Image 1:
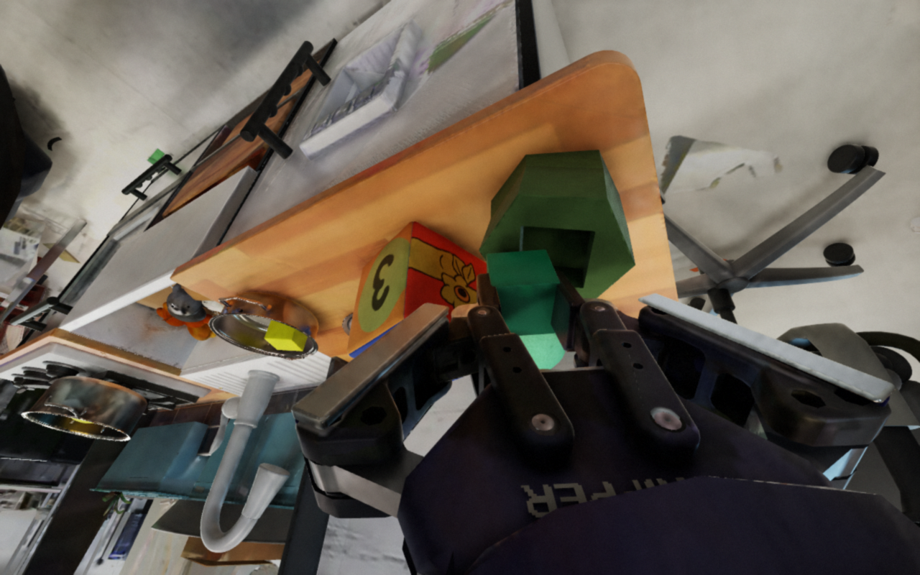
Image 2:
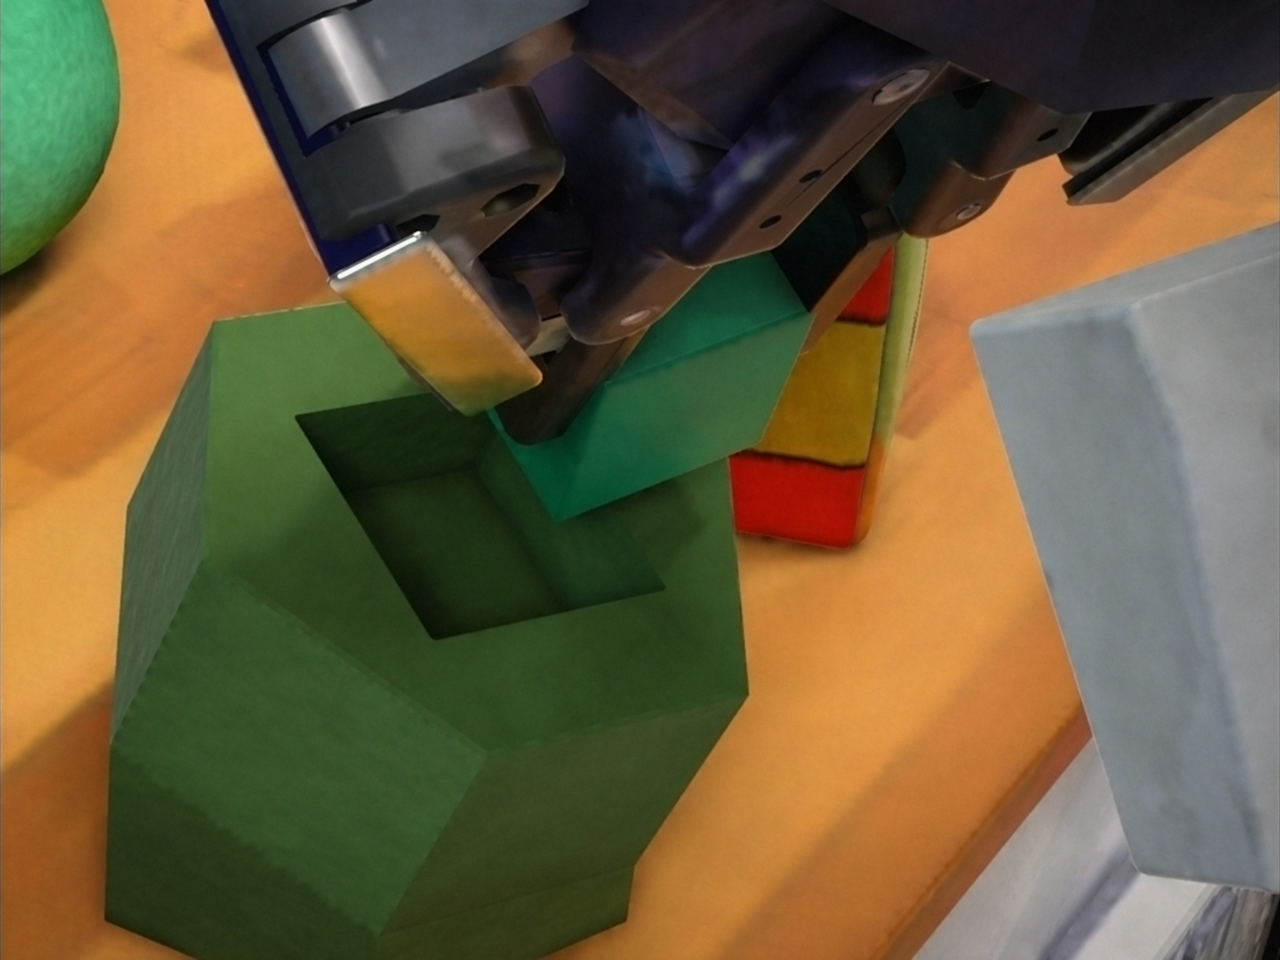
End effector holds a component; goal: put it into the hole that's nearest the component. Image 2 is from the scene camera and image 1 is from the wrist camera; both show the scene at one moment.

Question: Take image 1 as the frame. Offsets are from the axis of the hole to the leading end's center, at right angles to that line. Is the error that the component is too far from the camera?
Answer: Yes

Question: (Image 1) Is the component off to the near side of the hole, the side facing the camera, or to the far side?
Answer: far

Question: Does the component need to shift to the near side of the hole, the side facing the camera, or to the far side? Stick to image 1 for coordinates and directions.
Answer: near

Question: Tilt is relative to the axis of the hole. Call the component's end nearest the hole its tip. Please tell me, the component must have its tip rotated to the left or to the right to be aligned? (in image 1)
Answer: To the right.

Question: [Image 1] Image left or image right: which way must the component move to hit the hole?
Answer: Image right

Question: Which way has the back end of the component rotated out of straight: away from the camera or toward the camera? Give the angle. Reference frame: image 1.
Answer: Toward the camera, 5°

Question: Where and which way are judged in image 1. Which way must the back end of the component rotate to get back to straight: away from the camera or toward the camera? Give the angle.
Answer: Away from the camera, 5°
